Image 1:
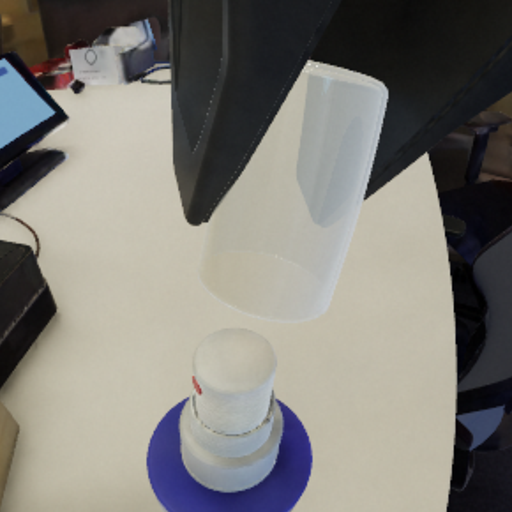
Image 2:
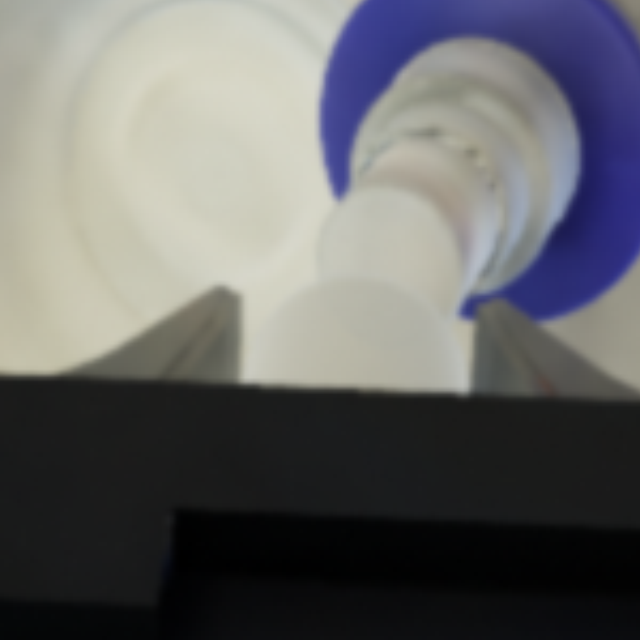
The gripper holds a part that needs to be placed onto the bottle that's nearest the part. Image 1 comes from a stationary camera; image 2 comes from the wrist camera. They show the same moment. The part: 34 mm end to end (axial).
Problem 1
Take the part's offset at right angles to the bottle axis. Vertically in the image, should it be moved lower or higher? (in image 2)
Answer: Higher

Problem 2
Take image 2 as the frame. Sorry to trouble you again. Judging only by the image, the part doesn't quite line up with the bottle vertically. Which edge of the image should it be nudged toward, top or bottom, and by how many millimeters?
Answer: Top, 3.5 mm

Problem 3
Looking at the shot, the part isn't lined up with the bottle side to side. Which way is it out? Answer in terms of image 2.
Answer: Right

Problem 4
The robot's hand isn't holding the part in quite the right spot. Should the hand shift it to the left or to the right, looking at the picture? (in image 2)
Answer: It should shift it to the left.

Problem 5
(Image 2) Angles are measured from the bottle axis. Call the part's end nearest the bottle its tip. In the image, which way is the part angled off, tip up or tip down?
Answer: Tip down

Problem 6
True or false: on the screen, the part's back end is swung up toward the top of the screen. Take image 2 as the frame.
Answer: True

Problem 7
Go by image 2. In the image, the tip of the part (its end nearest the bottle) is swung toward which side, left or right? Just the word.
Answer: left

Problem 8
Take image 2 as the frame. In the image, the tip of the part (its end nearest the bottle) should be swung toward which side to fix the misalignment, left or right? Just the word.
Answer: right
